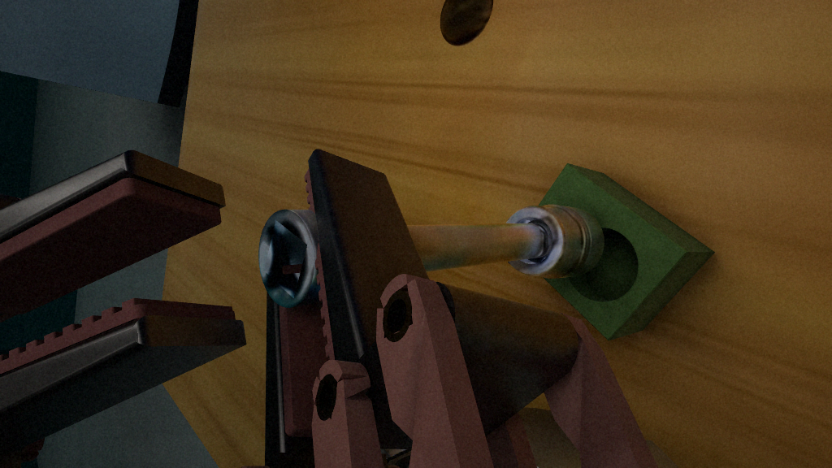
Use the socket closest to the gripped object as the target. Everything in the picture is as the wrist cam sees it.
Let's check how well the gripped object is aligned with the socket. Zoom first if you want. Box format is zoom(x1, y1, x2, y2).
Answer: zoom(320, 20, 710, 410)
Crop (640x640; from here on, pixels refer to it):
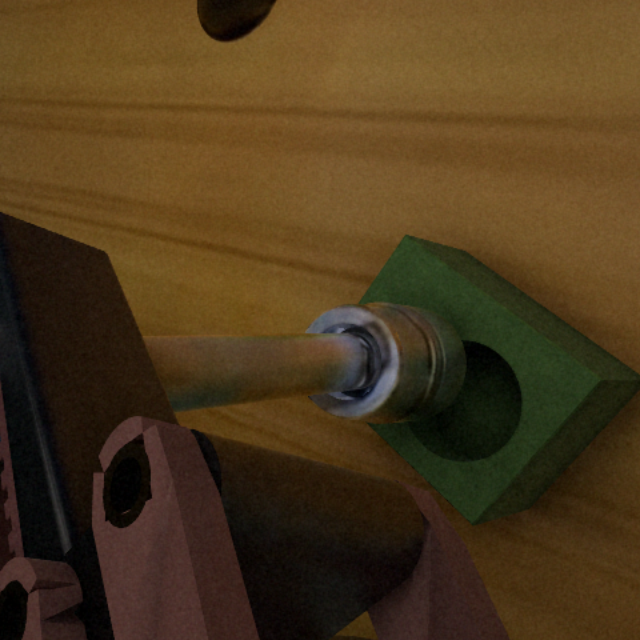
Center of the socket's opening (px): (459, 400)
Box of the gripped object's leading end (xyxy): [358, 307, 467, 420]
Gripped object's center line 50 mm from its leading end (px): (315, 360)
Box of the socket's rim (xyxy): [403, 340, 521, 461]
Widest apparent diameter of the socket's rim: 123 px
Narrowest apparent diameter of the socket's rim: 117 px
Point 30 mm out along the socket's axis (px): (403, 402)
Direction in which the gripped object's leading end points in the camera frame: [0.67, 0.03, 0.75]
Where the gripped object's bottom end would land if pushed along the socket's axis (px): (417, 364)
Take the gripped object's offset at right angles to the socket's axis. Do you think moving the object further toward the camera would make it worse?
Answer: No
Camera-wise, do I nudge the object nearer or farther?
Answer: nearer
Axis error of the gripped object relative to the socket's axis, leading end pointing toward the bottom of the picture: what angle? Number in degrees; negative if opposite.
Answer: -0.2
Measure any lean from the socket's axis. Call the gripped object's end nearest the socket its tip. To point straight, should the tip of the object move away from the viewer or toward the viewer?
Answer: toward
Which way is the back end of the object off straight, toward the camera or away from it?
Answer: Toward the camera, by 3.4°.
